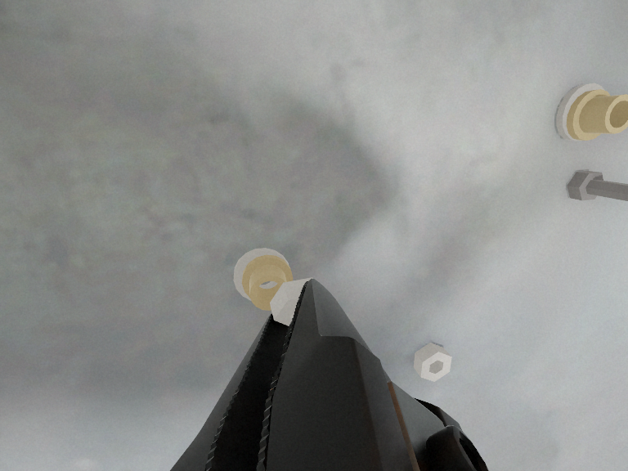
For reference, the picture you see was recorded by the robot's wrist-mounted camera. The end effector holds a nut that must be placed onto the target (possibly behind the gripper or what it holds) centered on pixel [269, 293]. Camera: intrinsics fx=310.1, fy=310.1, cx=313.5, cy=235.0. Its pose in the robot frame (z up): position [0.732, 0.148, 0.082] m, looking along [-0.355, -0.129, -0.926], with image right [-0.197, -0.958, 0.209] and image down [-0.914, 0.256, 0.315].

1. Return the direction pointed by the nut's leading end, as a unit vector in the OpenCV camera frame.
[-0.27, -0.59, 0.76]
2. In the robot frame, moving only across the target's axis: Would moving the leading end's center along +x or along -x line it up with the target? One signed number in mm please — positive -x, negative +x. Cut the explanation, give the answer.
2
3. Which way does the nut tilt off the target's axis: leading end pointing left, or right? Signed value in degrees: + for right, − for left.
-1.4
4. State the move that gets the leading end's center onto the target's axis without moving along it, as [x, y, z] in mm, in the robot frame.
[-1.8, 6.4, 0.0]
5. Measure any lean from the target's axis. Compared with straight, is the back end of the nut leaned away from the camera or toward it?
Away from the camera
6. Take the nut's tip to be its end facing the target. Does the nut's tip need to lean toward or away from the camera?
It needs to lean away from the camera.
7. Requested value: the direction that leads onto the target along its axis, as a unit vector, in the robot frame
[0.00, 0.00, -1.00]
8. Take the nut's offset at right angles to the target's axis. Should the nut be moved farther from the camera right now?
Yes
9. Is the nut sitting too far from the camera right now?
No
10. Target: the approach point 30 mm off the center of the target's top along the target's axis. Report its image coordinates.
[283, 382]
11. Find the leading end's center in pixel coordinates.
[297, 297]
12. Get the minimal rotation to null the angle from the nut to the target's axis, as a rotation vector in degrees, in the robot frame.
[-1, 19, 0]
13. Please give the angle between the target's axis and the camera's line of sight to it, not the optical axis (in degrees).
29.2
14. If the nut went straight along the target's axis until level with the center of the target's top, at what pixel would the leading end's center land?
[292, 280]
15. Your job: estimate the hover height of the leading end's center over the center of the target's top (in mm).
8
